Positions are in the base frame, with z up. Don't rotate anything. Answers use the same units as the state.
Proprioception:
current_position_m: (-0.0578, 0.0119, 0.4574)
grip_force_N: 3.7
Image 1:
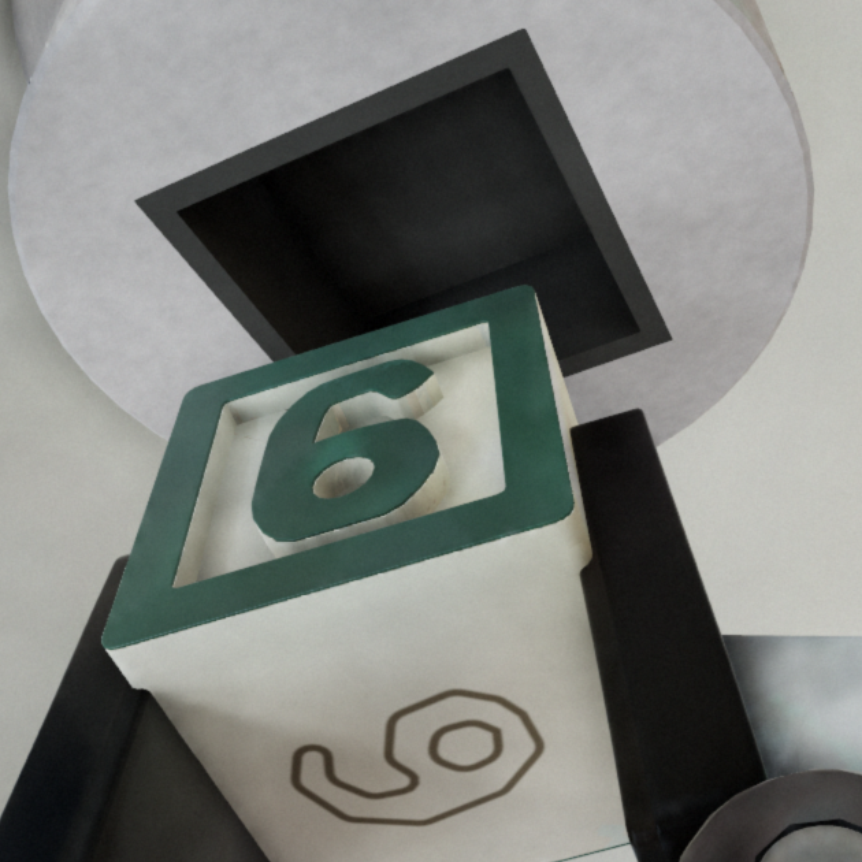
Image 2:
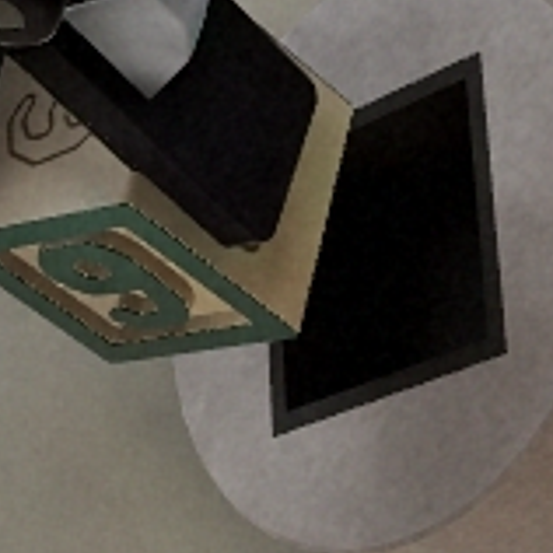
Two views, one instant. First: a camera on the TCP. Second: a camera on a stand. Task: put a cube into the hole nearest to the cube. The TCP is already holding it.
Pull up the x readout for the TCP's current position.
-0.0578
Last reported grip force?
3.7 N
